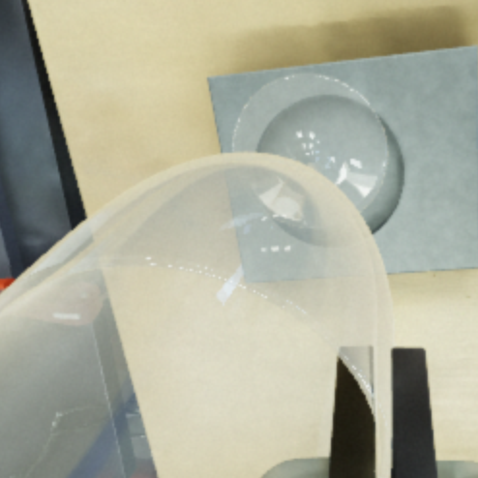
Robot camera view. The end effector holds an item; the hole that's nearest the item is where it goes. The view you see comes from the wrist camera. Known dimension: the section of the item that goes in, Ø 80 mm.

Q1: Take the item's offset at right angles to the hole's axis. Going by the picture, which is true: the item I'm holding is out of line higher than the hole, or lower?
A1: higher

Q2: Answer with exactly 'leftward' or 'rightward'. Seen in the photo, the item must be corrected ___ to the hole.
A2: rightward

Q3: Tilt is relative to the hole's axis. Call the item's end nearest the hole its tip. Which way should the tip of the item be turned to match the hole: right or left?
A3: Right

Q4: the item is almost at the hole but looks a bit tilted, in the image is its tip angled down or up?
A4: its tip is angled up.
